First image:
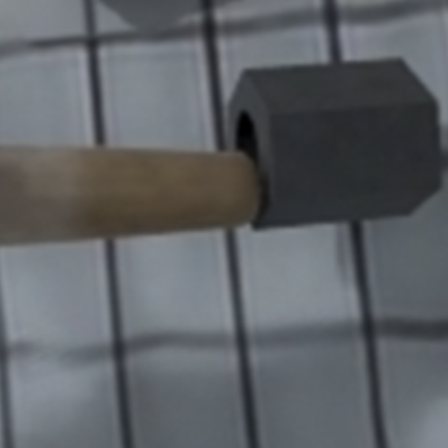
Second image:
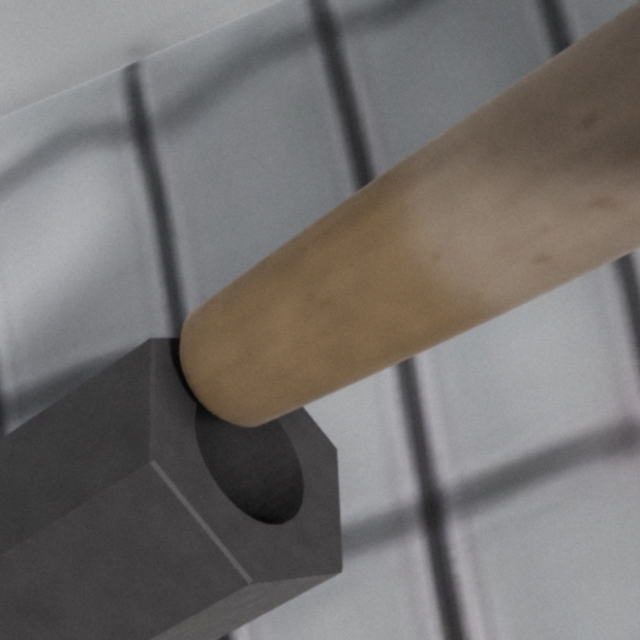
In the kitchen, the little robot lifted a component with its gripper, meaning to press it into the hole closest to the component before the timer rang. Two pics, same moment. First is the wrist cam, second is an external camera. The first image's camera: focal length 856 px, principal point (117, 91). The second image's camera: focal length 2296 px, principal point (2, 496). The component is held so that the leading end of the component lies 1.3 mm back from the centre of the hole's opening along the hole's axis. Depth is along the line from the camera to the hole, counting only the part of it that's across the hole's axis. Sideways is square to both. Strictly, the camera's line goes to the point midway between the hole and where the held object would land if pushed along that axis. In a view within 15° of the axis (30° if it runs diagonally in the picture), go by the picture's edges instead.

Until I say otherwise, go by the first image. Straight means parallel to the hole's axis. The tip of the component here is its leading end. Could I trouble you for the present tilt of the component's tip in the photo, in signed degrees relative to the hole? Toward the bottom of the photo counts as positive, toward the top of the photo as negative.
+4°
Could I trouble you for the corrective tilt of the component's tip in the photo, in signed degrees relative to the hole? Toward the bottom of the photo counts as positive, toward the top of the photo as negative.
-4°
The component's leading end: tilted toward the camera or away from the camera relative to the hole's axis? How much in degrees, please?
1 deg away
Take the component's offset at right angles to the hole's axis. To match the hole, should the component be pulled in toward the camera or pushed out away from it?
Pushed out
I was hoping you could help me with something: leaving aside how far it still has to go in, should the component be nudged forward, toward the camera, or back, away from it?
back
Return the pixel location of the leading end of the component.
(253, 189)
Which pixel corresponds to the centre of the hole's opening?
(247, 150)
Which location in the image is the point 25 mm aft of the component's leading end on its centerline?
(154, 191)
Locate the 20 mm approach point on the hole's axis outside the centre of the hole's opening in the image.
(170, 156)
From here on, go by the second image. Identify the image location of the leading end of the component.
(214, 374)
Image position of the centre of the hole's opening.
(250, 454)
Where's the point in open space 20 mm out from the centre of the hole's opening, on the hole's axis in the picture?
(359, 388)
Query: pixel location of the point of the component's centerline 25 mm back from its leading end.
(349, 296)
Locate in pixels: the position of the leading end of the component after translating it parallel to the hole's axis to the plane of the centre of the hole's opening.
(207, 378)
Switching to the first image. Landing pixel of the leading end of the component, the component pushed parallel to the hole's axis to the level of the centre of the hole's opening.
(258, 189)
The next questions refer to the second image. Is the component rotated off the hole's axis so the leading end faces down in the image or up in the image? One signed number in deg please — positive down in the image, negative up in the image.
-2
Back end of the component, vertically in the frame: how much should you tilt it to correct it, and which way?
2°, up
